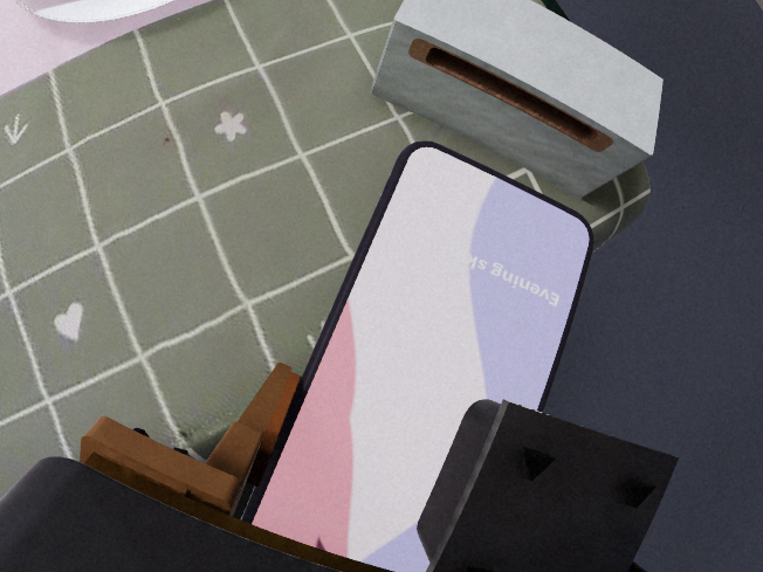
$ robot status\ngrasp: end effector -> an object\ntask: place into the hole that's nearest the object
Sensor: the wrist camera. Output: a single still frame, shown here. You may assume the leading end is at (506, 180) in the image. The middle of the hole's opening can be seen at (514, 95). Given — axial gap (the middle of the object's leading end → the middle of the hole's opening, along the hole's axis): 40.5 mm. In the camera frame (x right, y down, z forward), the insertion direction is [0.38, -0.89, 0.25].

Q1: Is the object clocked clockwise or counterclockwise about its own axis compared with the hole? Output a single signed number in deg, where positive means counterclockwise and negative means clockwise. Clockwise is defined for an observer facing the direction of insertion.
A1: 1
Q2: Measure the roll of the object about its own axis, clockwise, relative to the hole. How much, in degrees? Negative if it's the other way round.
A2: -1
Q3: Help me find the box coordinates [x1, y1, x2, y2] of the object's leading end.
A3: [422, 138, 585, 220]
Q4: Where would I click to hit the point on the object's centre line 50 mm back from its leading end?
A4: (455, 323)
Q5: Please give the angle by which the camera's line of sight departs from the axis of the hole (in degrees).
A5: 53°
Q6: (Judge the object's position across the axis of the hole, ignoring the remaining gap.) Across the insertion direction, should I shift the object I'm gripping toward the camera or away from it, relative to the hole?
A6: I should shift it away from the camera.
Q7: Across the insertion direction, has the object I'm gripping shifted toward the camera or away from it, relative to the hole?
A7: It has shifted toward the camera.
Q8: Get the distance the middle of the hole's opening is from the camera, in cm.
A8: 19.9 cm
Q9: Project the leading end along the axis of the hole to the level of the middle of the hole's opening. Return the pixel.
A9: (535, 88)
